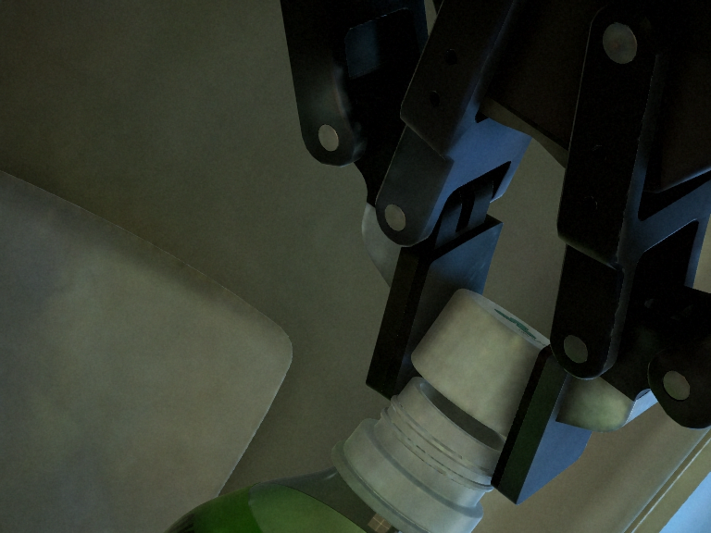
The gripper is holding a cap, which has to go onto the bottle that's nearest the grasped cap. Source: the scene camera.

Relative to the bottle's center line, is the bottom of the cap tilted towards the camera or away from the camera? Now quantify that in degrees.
1° towards
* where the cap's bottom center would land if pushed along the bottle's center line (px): (460, 417)
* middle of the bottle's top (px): (463, 416)
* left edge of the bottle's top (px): (412, 376)
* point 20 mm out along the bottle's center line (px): (526, 336)
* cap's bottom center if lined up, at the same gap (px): (474, 401)
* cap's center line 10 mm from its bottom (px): (501, 360)
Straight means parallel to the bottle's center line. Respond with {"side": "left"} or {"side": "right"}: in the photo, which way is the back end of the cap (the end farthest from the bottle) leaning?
{"side": "left"}
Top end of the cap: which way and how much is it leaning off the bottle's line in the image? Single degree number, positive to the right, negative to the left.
-3°
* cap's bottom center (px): (472, 402)
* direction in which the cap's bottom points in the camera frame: [-0.56, 0.82, 0.13]
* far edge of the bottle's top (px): (470, 406)
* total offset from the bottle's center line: 2.3 mm
